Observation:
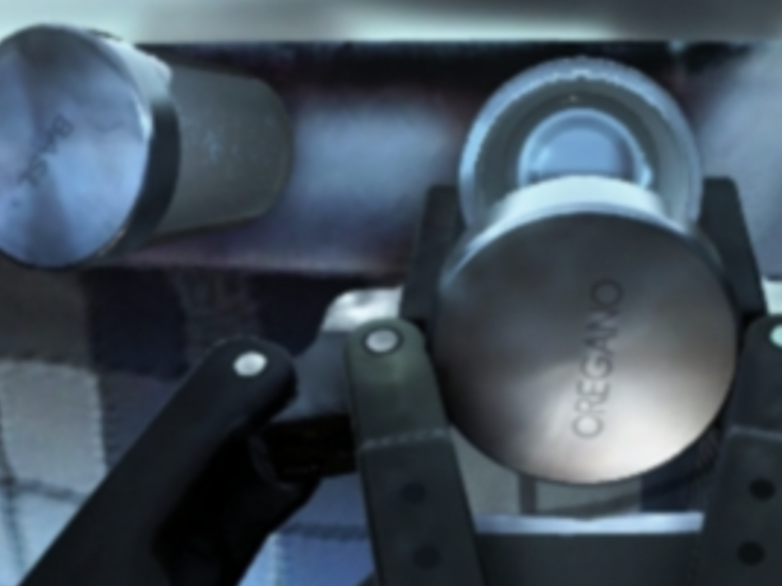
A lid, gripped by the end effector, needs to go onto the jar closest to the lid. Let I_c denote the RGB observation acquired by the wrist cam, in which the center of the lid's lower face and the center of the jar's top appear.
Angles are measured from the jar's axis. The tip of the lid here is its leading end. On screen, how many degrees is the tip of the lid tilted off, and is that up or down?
14°, up
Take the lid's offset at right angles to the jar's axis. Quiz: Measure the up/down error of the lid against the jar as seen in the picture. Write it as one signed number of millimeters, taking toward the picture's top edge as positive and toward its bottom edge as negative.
-19.5 mm
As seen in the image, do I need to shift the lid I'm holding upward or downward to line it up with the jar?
upward
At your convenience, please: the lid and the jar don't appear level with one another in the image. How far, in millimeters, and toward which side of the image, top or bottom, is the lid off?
Toward the bottom, 19.5 mm
